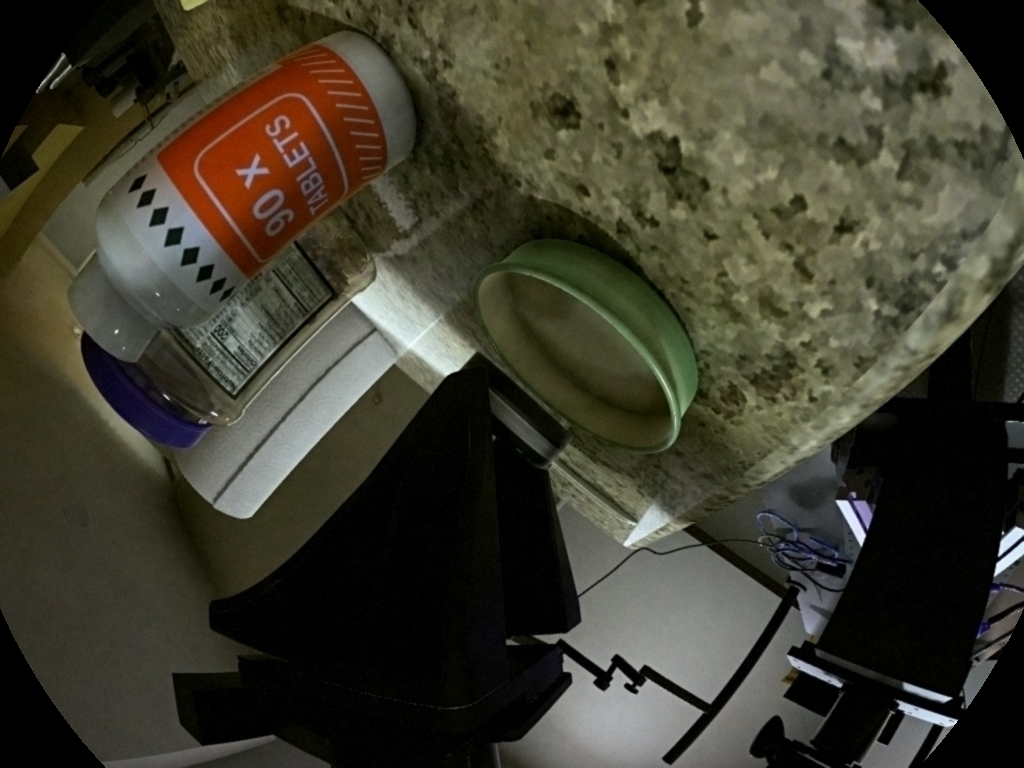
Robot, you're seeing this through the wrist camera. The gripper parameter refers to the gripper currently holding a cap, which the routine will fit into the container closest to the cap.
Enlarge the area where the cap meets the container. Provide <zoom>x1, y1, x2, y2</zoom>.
<zoom>360, 110, 770, 520</zoom>
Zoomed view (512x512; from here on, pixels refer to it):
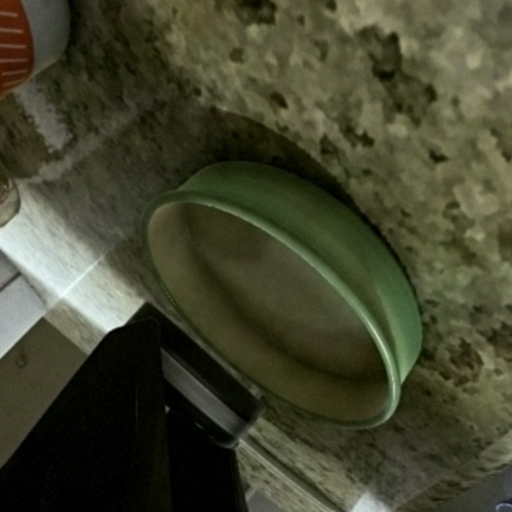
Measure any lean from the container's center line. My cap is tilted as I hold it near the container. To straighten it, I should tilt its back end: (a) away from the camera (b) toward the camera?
b
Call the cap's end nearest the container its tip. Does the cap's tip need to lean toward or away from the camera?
It needs to lean away from the camera.
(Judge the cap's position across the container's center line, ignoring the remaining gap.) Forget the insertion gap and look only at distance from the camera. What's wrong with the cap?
Too far from the camera.
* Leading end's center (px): (207, 354)
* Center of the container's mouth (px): (255, 326)
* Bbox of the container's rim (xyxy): [145, 204, 386, 424]
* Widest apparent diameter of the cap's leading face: 161 px
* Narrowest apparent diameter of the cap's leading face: 4 px
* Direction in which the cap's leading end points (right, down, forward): [0.67, -0.74, 0.01]
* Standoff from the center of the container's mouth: 8.9 mm
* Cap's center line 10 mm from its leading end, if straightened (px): (180, 383)
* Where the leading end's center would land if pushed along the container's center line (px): (229, 329)
